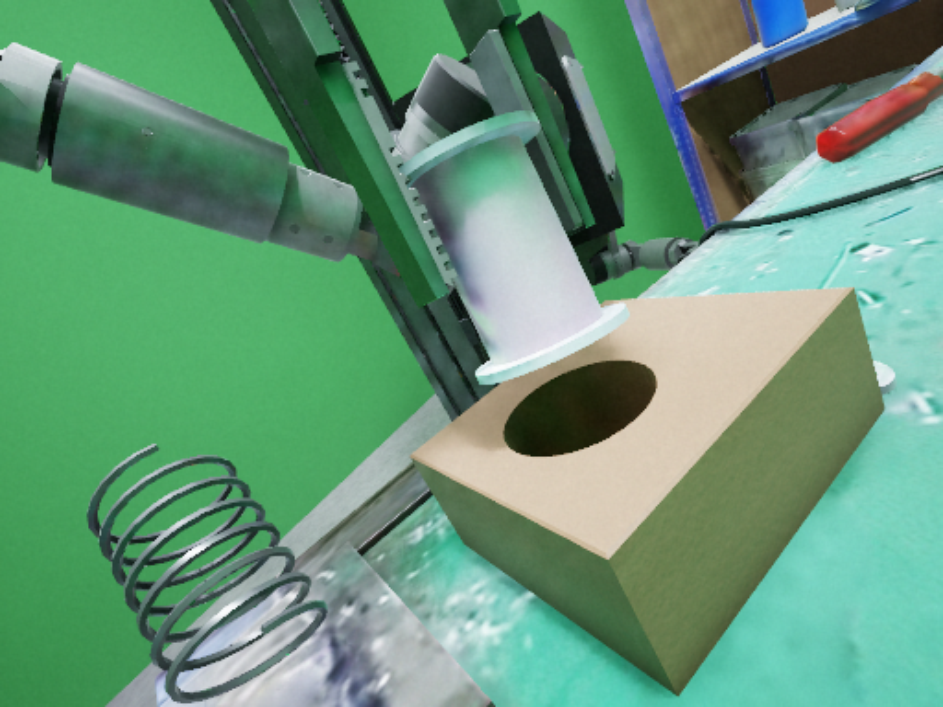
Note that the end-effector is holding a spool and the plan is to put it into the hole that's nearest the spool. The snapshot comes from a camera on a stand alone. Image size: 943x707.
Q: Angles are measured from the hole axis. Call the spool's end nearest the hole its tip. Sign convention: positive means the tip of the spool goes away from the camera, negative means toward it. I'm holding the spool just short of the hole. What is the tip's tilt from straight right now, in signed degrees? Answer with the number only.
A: -13.0

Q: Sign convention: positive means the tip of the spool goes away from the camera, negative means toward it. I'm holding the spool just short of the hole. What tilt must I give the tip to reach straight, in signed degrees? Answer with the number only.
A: 13.0
